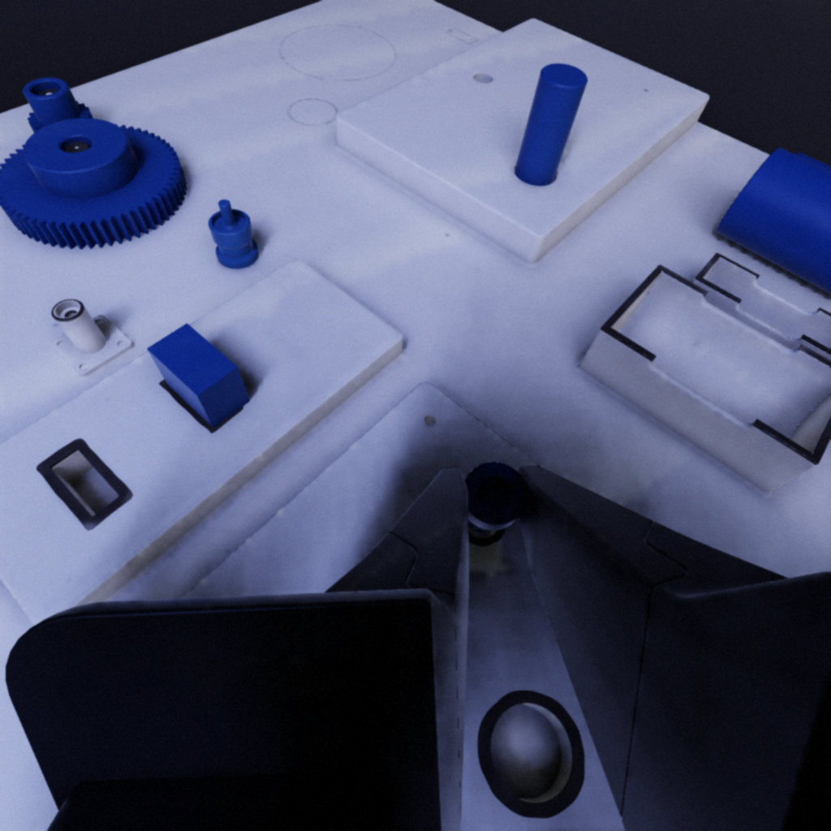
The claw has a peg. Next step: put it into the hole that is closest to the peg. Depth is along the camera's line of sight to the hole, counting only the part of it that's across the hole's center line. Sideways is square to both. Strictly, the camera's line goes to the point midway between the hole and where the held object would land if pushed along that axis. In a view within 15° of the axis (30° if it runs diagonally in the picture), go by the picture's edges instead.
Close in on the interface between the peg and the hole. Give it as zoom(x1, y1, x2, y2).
zoom(410, 440, 560, 590)
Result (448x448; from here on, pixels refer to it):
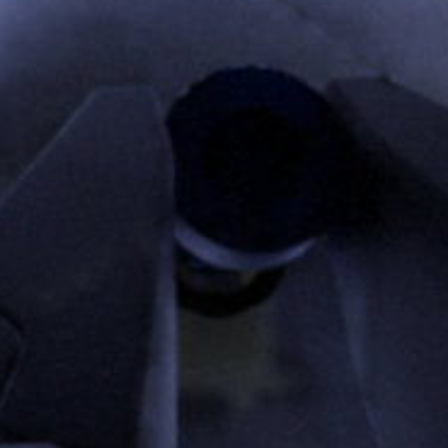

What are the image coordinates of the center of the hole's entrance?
(213, 243)

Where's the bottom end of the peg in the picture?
(214, 230)

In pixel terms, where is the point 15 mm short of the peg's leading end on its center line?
(231, 199)

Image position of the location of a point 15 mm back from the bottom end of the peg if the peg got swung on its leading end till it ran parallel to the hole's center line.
(251, 159)

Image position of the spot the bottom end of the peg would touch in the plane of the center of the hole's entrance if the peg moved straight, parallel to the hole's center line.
(208, 241)

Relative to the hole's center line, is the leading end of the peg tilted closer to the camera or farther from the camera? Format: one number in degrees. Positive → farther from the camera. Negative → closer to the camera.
14

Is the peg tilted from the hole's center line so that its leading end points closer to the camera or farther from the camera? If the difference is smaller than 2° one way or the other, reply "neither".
Farther

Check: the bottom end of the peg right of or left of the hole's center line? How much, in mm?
0 mm

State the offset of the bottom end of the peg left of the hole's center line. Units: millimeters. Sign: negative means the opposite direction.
0
